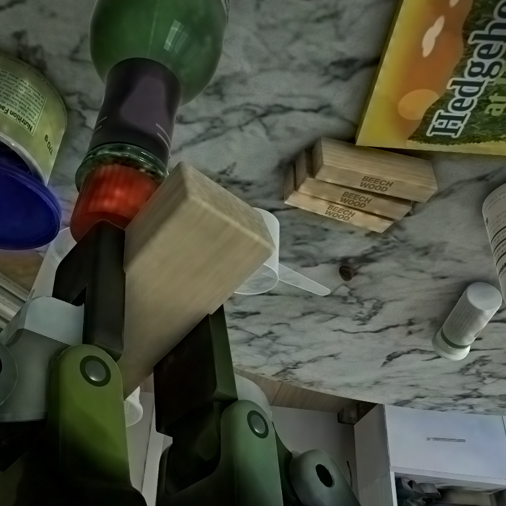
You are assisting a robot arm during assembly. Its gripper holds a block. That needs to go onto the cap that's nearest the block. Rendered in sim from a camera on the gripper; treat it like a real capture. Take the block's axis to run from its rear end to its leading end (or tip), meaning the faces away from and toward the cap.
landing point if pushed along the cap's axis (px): [139, 241]

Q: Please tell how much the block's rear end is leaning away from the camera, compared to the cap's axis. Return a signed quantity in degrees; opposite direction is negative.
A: -20.6
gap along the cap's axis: 15.8 mm

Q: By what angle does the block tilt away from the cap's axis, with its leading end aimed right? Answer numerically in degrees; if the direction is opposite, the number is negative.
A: -8.8

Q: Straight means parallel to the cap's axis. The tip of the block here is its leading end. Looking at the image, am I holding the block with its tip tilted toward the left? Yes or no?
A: Yes

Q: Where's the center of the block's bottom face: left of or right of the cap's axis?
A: right

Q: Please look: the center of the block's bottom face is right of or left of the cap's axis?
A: right
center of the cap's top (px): [110, 237]
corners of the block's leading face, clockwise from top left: [180, 157], [263, 211], [92, 389], [13, 361]
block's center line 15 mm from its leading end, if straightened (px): [119, 345]
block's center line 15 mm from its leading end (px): [132, 333]
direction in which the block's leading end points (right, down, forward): [-0.14, -0.62, 0.77]
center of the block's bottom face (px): [129, 291]
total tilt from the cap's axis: 22.3°
